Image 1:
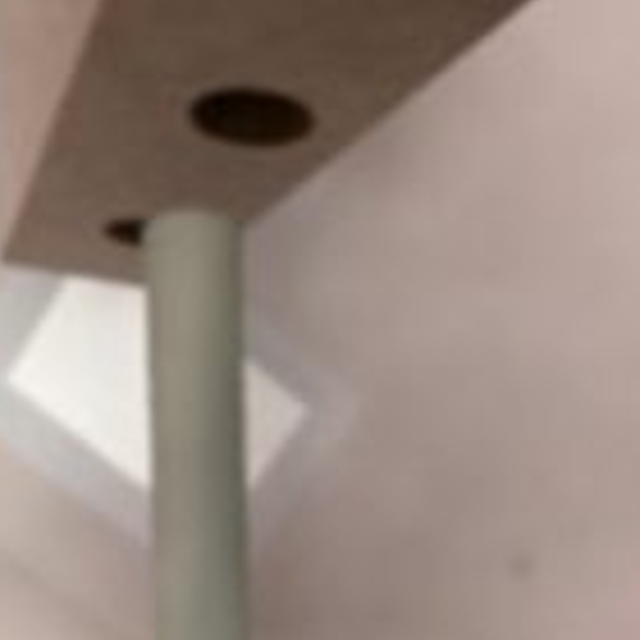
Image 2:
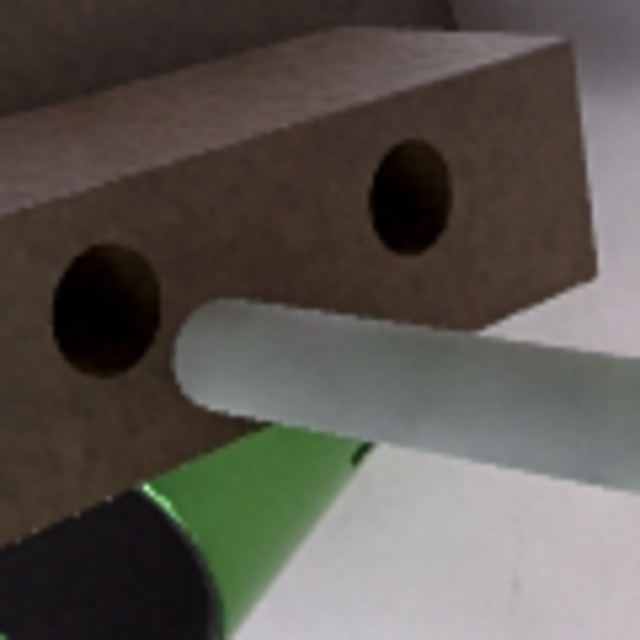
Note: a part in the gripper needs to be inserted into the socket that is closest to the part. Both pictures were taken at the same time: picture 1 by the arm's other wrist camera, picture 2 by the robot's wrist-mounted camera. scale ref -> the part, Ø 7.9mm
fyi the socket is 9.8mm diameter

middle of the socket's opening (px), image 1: (251, 119)
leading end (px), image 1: (192, 228)
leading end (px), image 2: (218, 353)
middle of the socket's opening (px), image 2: (108, 310)
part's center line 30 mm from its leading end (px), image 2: (493, 401)
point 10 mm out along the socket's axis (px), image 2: (205, 324)
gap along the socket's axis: 7.4 mm
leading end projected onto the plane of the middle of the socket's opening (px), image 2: (147, 343)
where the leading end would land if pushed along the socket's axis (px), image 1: (198, 124)

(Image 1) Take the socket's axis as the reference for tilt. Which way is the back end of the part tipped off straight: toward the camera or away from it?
The back end is tipped toward the camera.

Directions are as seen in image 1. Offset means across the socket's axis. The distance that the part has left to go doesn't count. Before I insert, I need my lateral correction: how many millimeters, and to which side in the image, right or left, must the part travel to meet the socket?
4.1 mm, right

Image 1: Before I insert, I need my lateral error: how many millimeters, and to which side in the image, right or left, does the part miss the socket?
4.1 mm, left

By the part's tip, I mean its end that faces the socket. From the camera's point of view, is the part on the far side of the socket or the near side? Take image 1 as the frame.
The far side
